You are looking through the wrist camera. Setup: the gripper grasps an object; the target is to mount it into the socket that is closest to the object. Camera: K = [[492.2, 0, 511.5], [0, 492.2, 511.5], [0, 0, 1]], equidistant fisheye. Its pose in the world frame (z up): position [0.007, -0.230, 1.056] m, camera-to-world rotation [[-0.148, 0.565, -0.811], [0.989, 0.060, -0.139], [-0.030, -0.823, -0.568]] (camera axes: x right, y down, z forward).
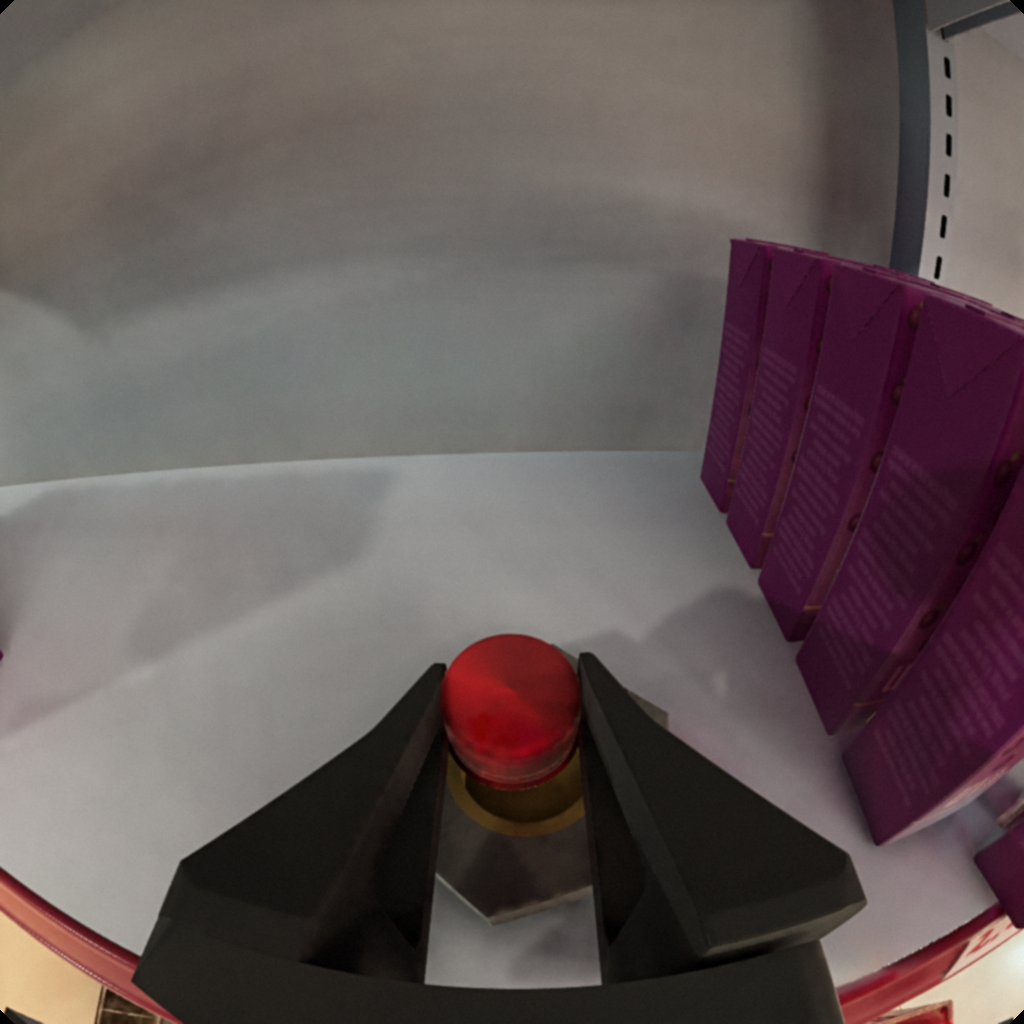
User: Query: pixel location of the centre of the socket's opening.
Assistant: [526, 762]
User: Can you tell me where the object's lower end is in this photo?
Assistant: [512, 727]
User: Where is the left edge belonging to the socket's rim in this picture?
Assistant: [460, 763]
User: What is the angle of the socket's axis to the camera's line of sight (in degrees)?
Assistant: 26
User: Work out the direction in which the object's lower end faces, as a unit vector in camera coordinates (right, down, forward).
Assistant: [0.02, 0.73, 0.69]
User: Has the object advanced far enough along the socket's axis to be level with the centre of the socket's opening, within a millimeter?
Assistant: no
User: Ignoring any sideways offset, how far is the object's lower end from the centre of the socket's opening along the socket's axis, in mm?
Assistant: 20.0 mm
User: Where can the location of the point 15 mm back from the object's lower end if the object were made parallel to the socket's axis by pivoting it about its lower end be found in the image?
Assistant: [510, 693]
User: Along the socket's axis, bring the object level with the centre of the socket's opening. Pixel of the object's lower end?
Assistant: [514, 762]
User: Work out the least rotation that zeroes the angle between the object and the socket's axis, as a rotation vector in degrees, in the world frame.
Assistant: [2, -9, 0]
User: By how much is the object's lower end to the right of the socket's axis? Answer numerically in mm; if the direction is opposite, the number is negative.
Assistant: -3.1
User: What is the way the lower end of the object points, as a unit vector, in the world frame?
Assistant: [-0.15, -0.03, -0.99]
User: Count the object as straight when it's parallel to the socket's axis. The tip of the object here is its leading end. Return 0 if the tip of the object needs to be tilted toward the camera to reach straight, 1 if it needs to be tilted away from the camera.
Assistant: 0
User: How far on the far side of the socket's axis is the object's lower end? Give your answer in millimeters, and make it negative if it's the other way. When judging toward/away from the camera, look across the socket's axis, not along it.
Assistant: 0.0
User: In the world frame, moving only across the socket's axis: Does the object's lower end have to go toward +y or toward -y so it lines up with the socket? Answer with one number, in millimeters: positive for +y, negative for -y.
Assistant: 3.0
